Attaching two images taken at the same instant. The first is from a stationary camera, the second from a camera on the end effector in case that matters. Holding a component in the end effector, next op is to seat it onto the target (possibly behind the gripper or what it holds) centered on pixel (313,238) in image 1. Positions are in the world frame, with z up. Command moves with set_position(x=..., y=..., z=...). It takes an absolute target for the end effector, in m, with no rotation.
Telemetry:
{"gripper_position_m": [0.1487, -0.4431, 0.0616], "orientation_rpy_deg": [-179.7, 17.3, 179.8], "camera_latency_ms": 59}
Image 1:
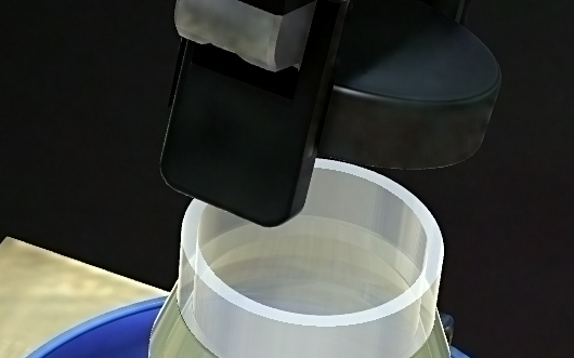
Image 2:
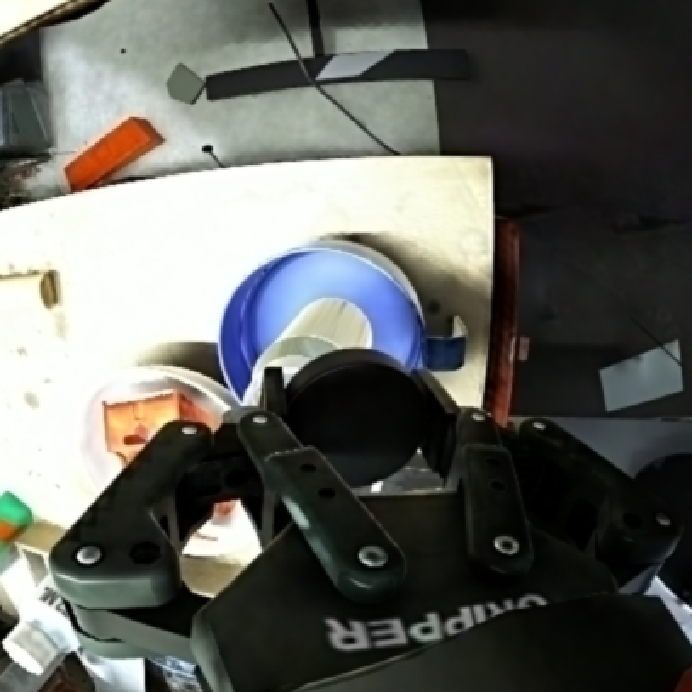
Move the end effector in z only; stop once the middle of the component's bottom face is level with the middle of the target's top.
set_position(x=0.1487, y=-0.4431, z=0.0519)

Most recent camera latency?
59 ms

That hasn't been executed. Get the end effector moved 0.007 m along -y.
set_position(x=0.1487, y=-0.4501, z=0.0616)
